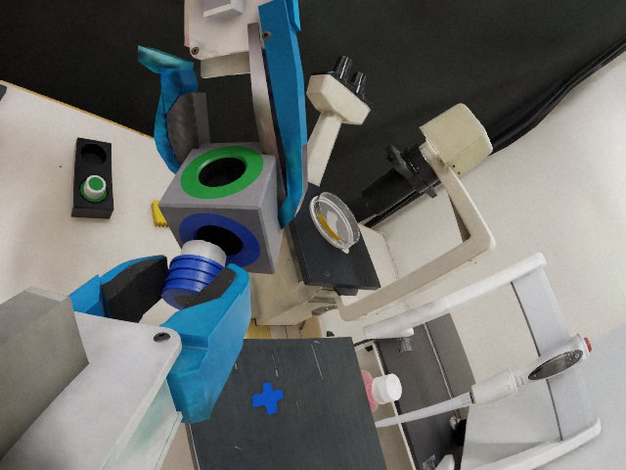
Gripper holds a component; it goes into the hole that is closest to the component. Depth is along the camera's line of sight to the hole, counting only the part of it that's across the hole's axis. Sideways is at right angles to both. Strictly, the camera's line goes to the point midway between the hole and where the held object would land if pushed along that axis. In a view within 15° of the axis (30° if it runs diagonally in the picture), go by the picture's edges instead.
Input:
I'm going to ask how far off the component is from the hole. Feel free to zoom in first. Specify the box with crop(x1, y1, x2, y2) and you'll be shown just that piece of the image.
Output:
crop(150, 190, 280, 320)
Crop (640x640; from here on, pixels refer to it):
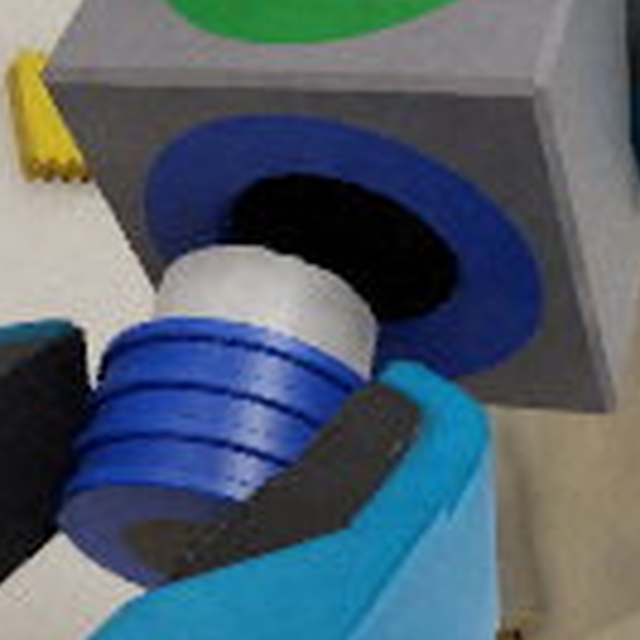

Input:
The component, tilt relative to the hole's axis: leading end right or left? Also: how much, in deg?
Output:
4.8 degrees left

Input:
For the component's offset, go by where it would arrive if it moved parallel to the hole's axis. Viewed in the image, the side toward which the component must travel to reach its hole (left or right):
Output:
Right

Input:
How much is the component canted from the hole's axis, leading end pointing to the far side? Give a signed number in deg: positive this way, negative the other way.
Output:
-1.3

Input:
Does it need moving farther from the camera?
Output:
No.

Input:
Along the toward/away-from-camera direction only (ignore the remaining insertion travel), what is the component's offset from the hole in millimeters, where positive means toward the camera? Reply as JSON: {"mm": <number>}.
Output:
{"mm": -12.3}

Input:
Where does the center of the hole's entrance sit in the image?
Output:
(338, 261)

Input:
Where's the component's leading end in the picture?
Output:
(269, 307)

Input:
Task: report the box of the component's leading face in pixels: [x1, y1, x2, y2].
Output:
[163, 241, 378, 366]

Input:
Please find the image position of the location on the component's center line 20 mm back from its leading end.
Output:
(238, 431)

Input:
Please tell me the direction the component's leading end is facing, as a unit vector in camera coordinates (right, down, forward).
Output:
[0.02, -0.80, 0.60]

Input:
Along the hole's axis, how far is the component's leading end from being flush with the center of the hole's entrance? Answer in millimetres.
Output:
3.3 mm

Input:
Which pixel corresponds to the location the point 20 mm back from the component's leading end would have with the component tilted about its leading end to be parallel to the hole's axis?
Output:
(227, 425)

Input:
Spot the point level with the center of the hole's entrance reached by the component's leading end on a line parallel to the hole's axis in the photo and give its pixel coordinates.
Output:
(276, 289)

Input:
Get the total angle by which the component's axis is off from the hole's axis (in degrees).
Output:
4.9
